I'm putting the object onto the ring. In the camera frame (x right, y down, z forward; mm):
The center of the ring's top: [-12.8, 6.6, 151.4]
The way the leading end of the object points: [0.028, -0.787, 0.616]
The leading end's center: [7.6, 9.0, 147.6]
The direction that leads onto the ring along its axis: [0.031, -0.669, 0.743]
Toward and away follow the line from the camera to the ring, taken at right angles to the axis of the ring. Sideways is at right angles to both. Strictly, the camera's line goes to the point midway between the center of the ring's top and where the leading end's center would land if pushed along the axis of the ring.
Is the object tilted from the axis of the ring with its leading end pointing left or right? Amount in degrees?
left, 1 degree
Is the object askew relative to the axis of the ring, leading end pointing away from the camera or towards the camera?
towards
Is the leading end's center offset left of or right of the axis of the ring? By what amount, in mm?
right, 20 mm
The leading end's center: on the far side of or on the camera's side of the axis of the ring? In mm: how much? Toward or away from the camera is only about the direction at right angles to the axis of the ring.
camera's side, 2 mm
